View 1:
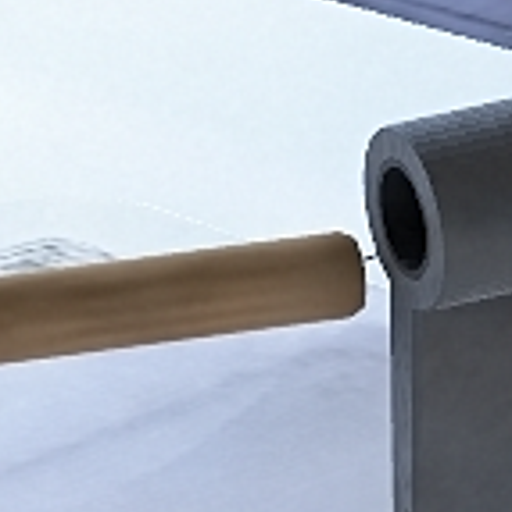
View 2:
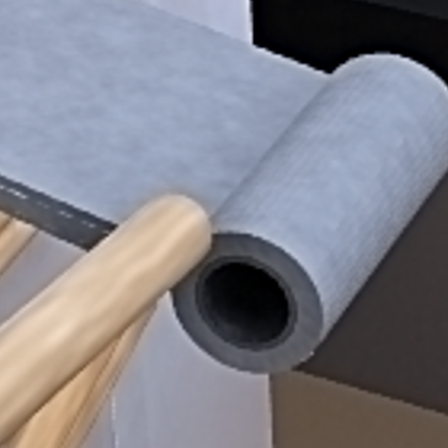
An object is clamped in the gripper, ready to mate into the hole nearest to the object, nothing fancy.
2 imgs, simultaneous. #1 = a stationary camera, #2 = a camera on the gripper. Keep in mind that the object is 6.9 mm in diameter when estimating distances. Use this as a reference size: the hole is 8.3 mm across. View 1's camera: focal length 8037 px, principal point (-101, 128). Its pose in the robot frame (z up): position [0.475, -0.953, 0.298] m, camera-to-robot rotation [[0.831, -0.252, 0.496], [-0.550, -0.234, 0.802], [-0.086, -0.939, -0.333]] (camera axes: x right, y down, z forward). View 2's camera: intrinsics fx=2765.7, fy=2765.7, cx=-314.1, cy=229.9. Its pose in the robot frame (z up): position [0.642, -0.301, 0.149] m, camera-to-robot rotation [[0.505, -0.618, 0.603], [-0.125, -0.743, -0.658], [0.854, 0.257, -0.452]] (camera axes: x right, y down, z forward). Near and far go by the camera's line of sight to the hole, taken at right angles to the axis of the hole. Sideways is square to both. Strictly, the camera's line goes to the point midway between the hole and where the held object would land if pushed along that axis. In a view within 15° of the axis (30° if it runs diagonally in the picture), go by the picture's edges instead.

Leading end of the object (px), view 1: (358, 272)
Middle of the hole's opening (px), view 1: (403, 218)
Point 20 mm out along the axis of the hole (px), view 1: (166, 271)
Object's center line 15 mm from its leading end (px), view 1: (172, 297)
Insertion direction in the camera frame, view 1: [0.93, -0.20, 0.32]
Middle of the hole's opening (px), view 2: (245, 303)
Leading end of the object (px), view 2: (179, 226)
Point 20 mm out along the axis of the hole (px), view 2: (158, 413)
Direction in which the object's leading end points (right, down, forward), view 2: [0.49, -0.31, 0.81]
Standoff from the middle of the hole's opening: 1 mm
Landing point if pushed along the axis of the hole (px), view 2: (184, 220)
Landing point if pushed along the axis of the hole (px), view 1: (371, 269)

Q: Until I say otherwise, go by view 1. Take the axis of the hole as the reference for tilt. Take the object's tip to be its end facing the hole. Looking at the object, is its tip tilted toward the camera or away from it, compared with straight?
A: toward

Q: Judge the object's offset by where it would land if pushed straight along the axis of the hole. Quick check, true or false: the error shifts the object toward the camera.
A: False

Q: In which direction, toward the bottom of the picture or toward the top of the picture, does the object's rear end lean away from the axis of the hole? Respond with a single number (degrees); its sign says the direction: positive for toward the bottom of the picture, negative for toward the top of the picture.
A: -5

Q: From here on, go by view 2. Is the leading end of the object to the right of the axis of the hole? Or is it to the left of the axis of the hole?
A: Left
